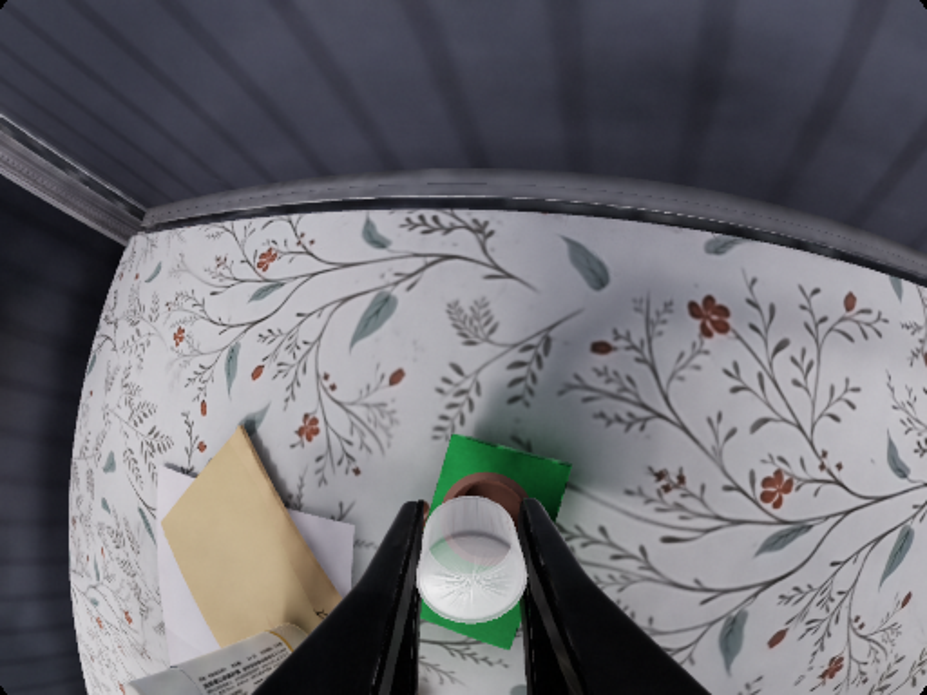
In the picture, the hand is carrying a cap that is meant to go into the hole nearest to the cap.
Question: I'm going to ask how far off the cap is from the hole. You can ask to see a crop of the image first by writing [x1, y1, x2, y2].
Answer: [370, 450, 570, 650]
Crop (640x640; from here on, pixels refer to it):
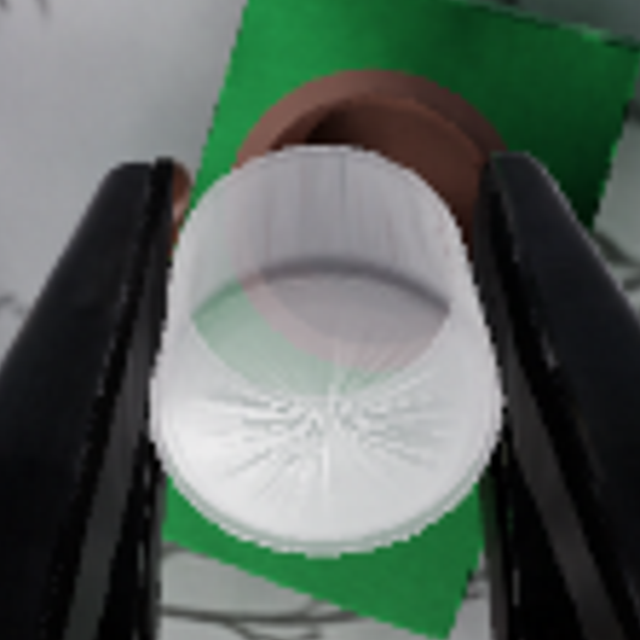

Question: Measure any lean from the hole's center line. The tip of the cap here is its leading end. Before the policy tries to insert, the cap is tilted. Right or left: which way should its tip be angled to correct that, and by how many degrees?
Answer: Right, 16 degrees

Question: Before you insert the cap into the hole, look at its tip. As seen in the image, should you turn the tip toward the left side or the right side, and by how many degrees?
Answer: The right side, 16 degrees

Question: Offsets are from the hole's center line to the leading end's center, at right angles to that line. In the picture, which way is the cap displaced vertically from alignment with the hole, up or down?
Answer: Down

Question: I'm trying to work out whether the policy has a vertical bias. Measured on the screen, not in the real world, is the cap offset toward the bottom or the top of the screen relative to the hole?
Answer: Bottom

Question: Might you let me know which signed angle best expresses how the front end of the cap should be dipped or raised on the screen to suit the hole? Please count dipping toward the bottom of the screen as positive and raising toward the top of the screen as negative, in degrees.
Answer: +12°

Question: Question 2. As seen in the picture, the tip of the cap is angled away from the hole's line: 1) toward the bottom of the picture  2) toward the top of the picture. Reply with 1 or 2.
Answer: 2
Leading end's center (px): (319, 280)
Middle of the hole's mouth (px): (371, 222)
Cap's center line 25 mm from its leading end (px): (326, 421)
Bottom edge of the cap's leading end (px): (319, 403)
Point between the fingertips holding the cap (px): (321, 221)
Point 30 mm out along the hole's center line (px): (288, 280)
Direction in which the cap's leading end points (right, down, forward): [0.00, 0.05, 1.00]
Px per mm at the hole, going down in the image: 9.4
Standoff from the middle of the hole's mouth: 19.3 mm
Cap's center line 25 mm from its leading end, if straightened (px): (226, 349)
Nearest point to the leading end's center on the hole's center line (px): (323, 256)
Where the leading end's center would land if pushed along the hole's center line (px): (368, 242)
